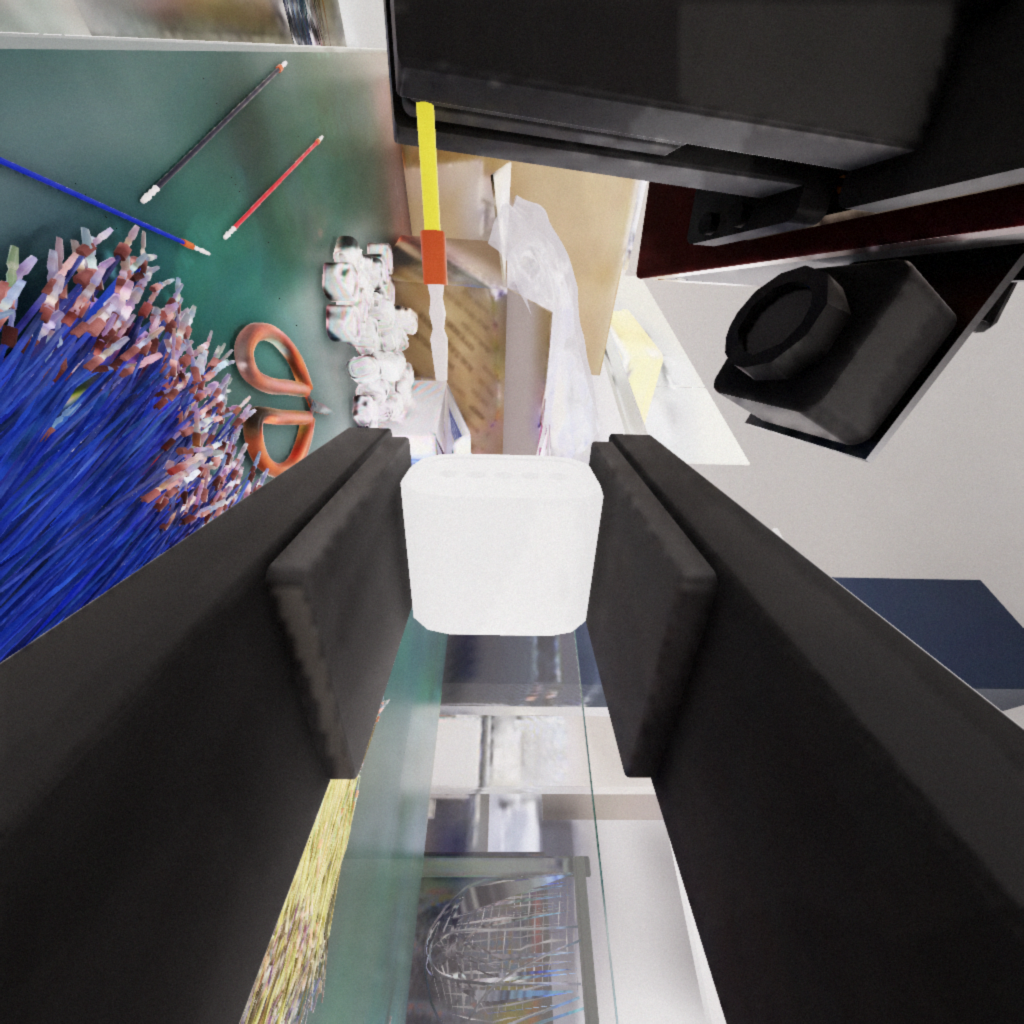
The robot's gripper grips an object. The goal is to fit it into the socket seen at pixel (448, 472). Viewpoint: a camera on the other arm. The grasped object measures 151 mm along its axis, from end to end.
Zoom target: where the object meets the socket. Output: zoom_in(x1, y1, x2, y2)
zoom_in(190, 170, 590, 570)
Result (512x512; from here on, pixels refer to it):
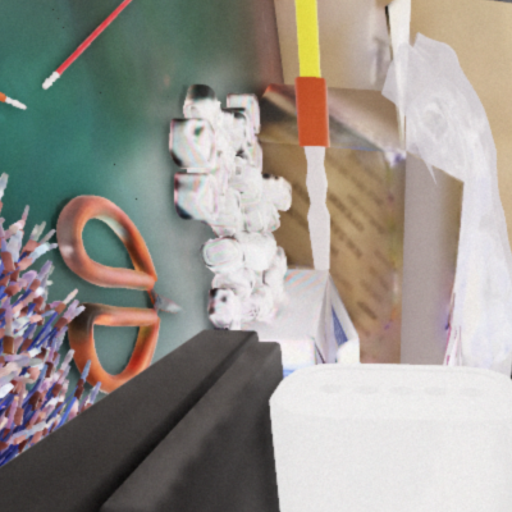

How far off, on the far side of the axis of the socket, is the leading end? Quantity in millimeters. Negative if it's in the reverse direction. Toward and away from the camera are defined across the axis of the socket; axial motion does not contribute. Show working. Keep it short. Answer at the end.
Leading end at (322, 269), socket at (331, 386)
Gap along the axis ≈ 12.6 mm
Pushed straight in, it lands at (326, 375)
Its miss has a component of 11.3 px further from the camera
Scale that way ≈ 2.85 px/mm
Offset = 11.3 / 2.85 = 4.0 mm
Answer: 4.0

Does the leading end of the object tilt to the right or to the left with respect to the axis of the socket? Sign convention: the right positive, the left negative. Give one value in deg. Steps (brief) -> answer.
Leading end at (322, 269)
10 mm back along its center line: (316, 168)
If it were straight, that would be at (317, 168)
The difference has a component of 1.4 px to the left
At about 9.8 px/mm, that's 1.4 / 9.8 = 0.1 mm
Its back end leans asin(0.1 / 10) = 1° that way, so its leading end points to the right
Answer: 1
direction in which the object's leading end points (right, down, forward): [-0.02, 0.90, 0.44]
